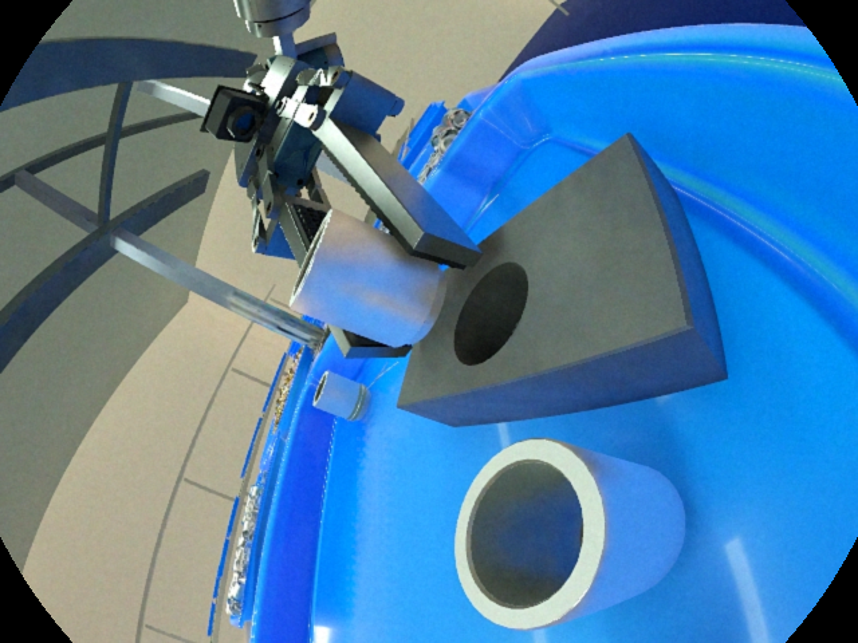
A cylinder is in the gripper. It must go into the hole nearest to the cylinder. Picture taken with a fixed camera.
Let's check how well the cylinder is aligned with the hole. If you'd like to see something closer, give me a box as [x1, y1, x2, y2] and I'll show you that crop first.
[270, 160, 600, 490]
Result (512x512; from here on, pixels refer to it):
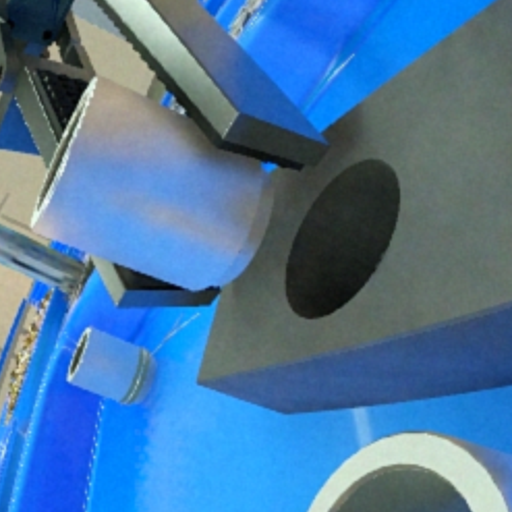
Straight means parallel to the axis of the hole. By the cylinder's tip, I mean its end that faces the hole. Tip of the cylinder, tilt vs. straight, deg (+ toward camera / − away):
-6°
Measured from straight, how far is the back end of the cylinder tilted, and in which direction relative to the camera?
6°, toward the camera
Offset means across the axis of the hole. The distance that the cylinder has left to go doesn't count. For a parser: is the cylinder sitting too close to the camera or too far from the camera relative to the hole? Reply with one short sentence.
It is too far from the camera.
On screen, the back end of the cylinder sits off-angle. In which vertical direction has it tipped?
Down
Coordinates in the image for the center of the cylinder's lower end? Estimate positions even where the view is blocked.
[236, 226]
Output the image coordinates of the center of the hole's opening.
[337, 235]
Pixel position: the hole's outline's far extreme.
[302, 220]
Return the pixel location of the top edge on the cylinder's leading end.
[263, 168]
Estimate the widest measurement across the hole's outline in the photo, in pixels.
176 px
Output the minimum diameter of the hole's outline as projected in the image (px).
88 px
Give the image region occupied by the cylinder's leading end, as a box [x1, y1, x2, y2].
[204, 168, 275, 287]
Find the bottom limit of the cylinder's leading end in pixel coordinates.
[210, 283]
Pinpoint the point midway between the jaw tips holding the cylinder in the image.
[214, 216]
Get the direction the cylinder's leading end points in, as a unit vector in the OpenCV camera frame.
[0.82, 0.34, 0.46]
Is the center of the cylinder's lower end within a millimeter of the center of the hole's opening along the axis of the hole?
No
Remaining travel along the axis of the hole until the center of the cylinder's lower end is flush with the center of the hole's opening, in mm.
11.7 mm
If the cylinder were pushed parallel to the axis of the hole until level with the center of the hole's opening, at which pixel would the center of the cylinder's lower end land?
[292, 255]
